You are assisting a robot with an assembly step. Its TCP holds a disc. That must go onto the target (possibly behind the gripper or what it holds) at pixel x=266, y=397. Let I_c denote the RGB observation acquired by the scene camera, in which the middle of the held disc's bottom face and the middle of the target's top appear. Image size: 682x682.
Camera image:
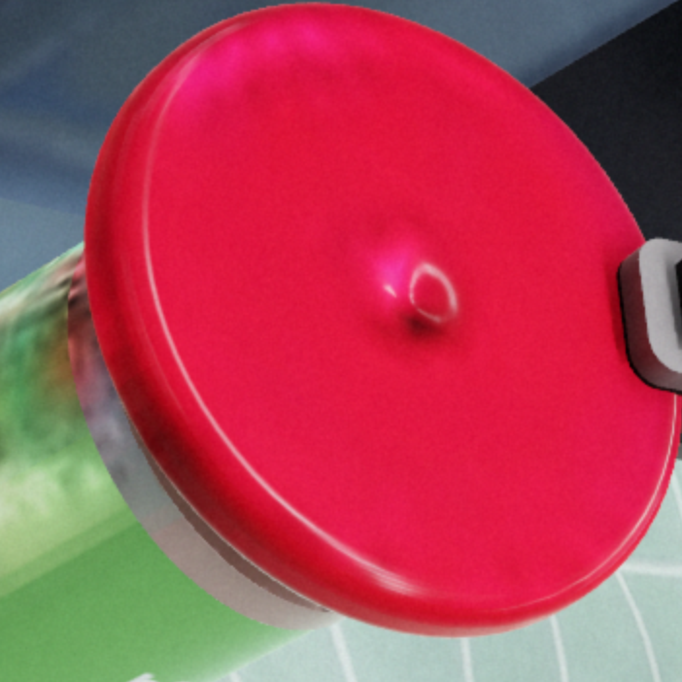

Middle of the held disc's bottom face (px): (369, 331)
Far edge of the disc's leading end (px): (570, 207)
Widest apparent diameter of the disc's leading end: 663 px
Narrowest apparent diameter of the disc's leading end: 489 px
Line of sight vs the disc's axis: 43°
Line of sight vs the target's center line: 56°
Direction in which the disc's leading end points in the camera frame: [-0.49, 0.39, 0.78]
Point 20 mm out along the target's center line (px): (367, 339)
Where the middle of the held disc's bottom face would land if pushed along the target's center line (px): (297, 372)
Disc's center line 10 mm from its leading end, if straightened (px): (421, 302)
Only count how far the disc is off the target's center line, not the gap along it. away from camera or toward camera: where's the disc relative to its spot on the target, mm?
away from camera, 10.3 mm
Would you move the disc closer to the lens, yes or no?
Yes
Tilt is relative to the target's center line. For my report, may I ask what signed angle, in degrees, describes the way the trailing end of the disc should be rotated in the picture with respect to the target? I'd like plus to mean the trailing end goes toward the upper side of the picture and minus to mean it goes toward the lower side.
-6°
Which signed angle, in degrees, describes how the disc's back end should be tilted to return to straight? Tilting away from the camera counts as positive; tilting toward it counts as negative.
+15°
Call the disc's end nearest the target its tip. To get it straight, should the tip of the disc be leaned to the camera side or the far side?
Lean it 15° to the camera side.
